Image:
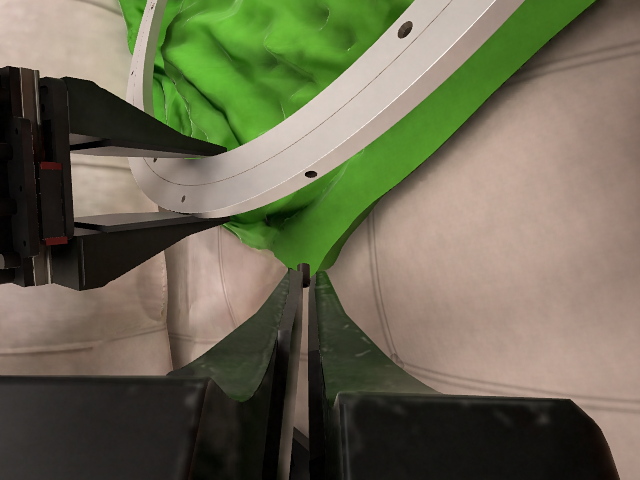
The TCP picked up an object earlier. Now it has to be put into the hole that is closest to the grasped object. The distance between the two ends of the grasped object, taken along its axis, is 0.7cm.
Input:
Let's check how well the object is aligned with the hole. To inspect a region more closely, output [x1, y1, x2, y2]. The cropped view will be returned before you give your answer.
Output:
[190, 110, 390, 310]
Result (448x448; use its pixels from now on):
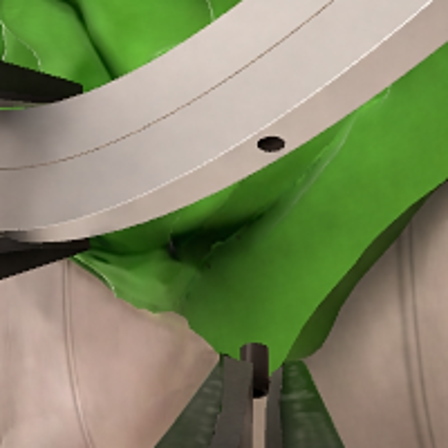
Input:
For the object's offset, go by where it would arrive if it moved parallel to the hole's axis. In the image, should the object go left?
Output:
No
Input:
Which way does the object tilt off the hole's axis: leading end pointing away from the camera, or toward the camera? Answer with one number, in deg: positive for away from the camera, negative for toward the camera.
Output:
3.5
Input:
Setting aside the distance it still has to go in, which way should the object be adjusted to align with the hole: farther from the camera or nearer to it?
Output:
Nearer
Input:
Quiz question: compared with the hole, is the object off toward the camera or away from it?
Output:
Away from it
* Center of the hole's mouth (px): (271, 144)
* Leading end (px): (254, 349)
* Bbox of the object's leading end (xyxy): [240, 342, 268, 355]
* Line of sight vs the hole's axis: 56.6 deg
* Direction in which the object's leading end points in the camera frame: [-0.03, -0.87, 0.49]
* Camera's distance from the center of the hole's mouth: 16.8 cm
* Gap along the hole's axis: 32.8 mm
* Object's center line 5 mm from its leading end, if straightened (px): (255, 381)
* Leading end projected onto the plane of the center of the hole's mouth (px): (250, 159)
